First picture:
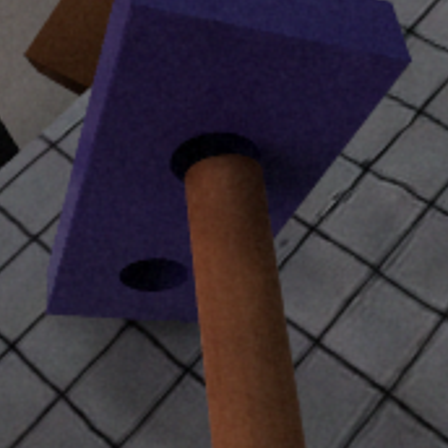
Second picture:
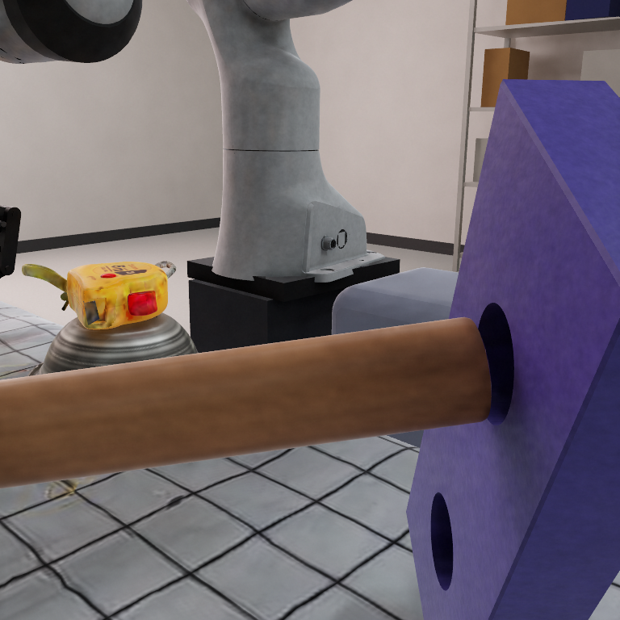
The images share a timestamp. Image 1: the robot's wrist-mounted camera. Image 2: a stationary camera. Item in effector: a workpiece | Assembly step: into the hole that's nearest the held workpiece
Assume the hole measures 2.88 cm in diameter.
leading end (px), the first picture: (223, 172)
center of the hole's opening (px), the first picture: (215, 161)
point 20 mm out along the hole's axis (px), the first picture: (221, 214)
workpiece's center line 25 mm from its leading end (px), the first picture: (232, 246)
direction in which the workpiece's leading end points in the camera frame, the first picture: [-0.11, -0.91, 0.39]
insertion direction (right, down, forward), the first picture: [-0.09, -0.85, 0.51]
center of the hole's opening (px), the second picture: (493, 363)
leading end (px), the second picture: (477, 368)
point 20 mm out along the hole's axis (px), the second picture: (408, 364)
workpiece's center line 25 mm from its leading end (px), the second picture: (370, 383)
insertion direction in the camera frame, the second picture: [1.00, 0.00, 0.05]
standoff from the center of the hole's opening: 4.3 mm
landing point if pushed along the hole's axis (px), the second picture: (495, 368)
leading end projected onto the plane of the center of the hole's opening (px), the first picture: (221, 161)

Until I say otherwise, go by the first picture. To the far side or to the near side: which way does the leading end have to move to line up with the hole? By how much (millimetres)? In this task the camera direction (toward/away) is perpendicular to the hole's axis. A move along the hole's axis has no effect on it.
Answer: near side, 0.3 mm

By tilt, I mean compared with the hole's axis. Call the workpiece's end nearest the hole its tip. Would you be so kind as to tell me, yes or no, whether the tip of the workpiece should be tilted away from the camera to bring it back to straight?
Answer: Yes

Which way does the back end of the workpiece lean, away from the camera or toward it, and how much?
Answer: Away from the camera, 8 degrees.

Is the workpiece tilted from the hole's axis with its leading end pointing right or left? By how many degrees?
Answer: left, 1°
